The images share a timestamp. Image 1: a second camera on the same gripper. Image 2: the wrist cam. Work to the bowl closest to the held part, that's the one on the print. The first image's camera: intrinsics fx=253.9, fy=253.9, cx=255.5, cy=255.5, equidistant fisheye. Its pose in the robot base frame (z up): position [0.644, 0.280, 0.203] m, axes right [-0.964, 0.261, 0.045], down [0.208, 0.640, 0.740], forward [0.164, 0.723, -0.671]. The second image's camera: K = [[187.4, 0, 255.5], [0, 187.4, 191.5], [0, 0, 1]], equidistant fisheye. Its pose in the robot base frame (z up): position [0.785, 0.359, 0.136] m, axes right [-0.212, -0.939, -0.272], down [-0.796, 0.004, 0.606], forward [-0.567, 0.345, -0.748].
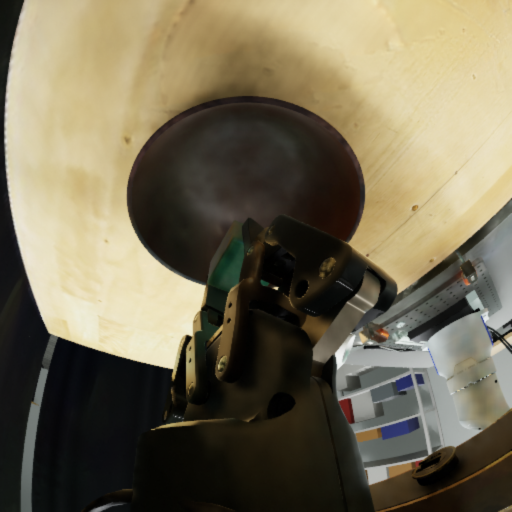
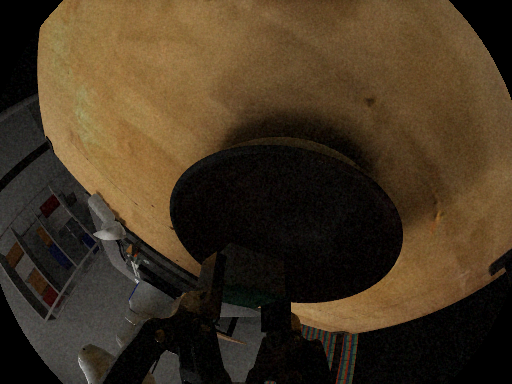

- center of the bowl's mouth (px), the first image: [246, 221]
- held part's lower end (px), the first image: [244, 251]
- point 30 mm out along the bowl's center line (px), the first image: [247, 253]
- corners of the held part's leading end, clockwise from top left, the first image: [234, 218], [281, 240], [253, 279], [209, 262]
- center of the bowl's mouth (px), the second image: [276, 261]
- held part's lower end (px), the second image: [244, 262]
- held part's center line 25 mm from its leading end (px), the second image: [241, 297]
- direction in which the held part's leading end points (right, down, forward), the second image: [0.04, -0.65, 0.76]
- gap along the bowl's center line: 8.7 mm
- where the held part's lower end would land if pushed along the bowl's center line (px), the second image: [248, 252]
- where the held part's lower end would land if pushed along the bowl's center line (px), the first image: [244, 243]
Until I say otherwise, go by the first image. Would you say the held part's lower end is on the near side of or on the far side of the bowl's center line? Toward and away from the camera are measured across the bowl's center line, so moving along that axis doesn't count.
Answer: far side
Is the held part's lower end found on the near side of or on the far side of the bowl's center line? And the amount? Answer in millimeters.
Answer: far side, 20.6 mm
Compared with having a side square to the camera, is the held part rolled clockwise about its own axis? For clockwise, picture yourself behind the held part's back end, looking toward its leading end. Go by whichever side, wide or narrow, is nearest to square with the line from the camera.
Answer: yes
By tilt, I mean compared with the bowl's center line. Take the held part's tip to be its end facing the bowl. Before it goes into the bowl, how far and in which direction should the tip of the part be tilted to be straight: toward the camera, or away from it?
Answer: 14° toward the camera
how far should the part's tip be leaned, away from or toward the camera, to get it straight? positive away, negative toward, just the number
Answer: -14°
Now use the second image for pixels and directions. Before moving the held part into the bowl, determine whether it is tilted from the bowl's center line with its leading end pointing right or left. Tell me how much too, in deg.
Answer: left, 14 deg
